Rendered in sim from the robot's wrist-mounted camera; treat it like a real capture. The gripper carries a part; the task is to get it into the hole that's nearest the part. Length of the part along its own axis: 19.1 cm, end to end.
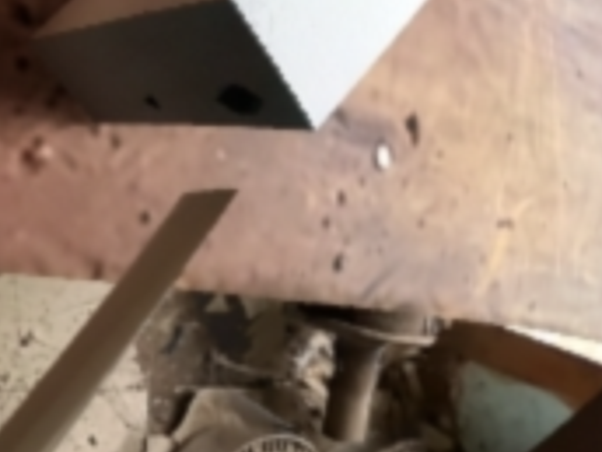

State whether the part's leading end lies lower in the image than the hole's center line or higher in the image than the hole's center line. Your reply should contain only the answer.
Lower
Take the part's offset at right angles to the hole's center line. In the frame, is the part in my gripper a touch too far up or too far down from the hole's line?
down
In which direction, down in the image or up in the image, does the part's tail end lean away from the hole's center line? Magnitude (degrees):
Down, 6°
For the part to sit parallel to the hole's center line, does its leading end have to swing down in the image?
Yes
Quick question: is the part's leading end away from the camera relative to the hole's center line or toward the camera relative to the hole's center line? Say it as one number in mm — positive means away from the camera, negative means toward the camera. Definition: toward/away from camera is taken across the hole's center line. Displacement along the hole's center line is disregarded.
-4.3
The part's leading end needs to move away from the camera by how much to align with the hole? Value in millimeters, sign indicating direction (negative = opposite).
4.3
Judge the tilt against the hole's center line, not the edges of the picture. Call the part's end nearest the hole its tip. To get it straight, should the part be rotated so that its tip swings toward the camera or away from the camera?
Toward the camera
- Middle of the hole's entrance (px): (238, 99)
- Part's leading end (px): (210, 191)
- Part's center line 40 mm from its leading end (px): (71, 383)
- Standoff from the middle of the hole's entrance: 18.4 mm
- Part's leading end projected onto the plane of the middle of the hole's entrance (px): (276, 119)
